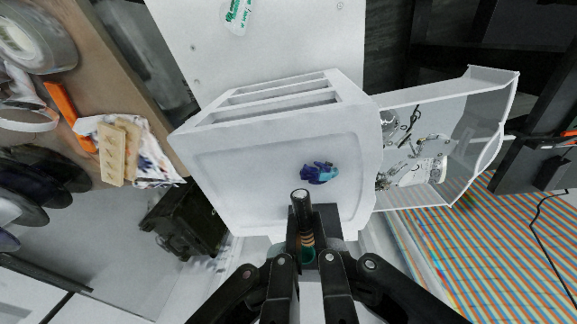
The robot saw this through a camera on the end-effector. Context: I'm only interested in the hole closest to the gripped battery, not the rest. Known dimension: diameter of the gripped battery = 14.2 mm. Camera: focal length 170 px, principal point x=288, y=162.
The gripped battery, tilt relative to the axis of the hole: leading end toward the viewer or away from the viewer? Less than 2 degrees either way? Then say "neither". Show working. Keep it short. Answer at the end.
If it were straight, the gripped battery would be seen about 29° from end-on
It's seen about 37° from end-on
Its rear end leans 37 - 29 = 8° away from the viewer, so its leading end points toward the viewer
Answer: toward
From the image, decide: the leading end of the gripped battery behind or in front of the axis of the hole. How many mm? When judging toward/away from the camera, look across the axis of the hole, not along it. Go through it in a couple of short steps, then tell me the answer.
Leading end at x=308, y=240, hole at x=304, y=253
Gap along the axis ≈ 28.7 mm
Pushed straight in, it lands at x=311, y=256
Its miss has a component of 4.8 px toward the viewer
Scale that way ≈ 1.09 px/mm
Offset = 4.8 / 1.09 = 4.4 mm
Answer: in front, 4.4 mm
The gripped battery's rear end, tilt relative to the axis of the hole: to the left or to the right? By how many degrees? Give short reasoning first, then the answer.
Leading end at x=308, y=240
50 mm back along its center line: x=299, y=194
If it were straight, that would be at x=301, y=201
The difference has a component of 0.6 px to the left
At about 1.44 px/mm, that's 0.6 / 1.44 = 0.4 mm
Its rear end leans asin(0.4 / 50) = 0° that way
Answer: 0 degrees
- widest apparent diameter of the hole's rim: 19 px
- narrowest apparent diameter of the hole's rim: 18 px
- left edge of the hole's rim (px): x=295, y=254
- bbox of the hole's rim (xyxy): [295, 244, 313, 262]
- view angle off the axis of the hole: 26 degrees
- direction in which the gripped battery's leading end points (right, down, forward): [0.18, 0.87, 0.46]
